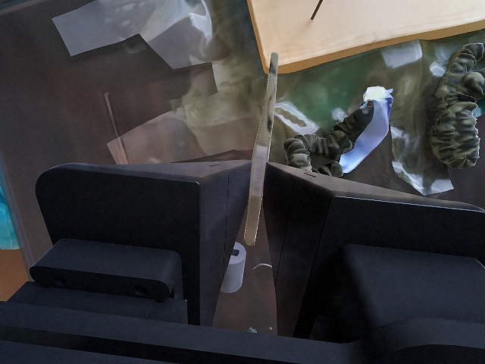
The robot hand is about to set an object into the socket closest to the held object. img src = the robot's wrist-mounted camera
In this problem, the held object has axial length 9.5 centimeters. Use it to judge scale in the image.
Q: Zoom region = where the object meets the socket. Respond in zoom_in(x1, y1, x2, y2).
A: zoom_in(190, 190, 290, 290)
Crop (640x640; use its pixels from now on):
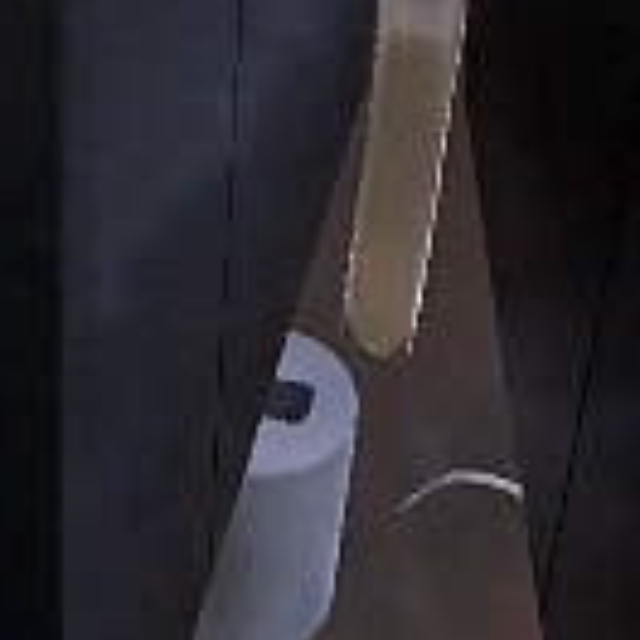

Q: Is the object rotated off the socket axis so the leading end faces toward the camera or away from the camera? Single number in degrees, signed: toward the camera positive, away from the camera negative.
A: 0

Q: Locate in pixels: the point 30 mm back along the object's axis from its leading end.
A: (415, 75)

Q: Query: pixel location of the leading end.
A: (376, 354)

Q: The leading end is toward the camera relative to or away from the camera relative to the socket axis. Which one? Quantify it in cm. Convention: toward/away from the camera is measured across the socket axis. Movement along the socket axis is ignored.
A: toward, 0.2 cm

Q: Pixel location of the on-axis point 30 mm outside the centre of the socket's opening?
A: (287, 136)

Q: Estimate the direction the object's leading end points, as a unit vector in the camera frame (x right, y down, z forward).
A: [-0.08, 0.83, 0.55]

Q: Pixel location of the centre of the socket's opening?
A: (263, 396)

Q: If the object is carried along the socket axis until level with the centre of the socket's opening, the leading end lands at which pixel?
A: (365, 429)

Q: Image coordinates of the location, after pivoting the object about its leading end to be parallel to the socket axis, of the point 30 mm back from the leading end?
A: (416, 74)

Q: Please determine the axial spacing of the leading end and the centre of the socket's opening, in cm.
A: 0.9 cm
